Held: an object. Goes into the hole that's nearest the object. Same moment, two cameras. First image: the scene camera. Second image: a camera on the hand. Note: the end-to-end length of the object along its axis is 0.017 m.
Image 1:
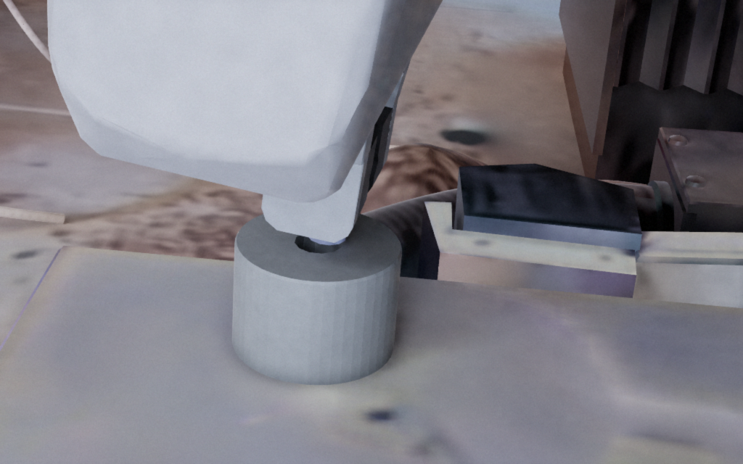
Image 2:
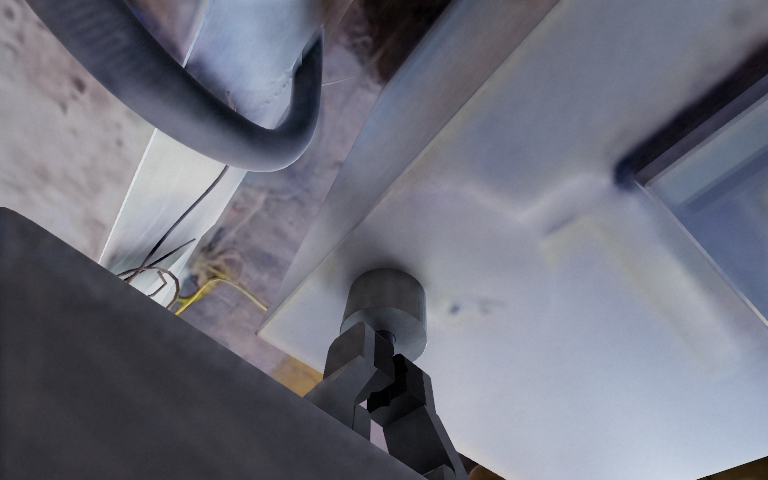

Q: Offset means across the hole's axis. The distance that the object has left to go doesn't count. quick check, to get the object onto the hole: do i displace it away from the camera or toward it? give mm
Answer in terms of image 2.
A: away from the camera, 1.7 mm
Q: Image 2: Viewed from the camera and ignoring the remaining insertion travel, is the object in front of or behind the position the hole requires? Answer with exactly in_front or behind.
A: in_front
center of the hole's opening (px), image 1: (318, 242)
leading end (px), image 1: (326, 235)
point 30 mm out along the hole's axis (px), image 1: (326, 104)
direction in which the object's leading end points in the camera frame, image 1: [-0.10, 0.88, 0.46]
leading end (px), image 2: (383, 338)
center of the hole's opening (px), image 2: (383, 339)
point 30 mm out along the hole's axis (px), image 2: (376, 411)
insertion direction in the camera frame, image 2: [0.07, -0.51, 0.86]
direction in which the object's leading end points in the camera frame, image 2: [0.04, -0.50, 0.87]
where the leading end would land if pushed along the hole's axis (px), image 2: (384, 336)
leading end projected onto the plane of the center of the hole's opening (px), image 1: (326, 241)
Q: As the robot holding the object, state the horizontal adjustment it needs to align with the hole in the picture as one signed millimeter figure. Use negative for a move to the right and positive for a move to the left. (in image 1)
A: +1.6 mm
